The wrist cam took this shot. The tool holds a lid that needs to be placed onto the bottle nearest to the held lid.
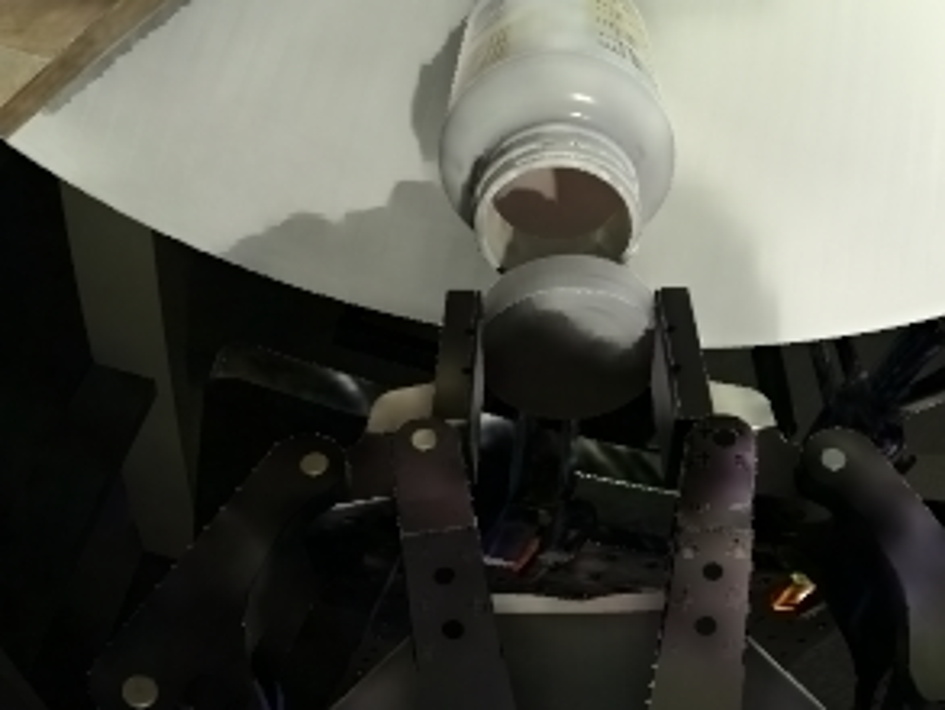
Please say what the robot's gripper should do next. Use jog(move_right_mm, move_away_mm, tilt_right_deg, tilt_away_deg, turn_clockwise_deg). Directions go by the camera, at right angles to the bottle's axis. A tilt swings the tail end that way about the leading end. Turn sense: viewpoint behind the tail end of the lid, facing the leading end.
jog(-2.3, -22.1, -1, 0, 0)

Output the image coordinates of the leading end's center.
(568, 324)

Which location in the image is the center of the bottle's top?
(557, 229)

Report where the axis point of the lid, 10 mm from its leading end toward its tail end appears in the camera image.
(568, 355)

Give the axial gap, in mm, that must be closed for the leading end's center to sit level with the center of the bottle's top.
5.3 mm

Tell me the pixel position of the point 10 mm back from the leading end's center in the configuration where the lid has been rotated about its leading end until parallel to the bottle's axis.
(568, 355)

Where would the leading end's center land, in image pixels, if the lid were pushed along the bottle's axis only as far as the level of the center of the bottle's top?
(568, 308)
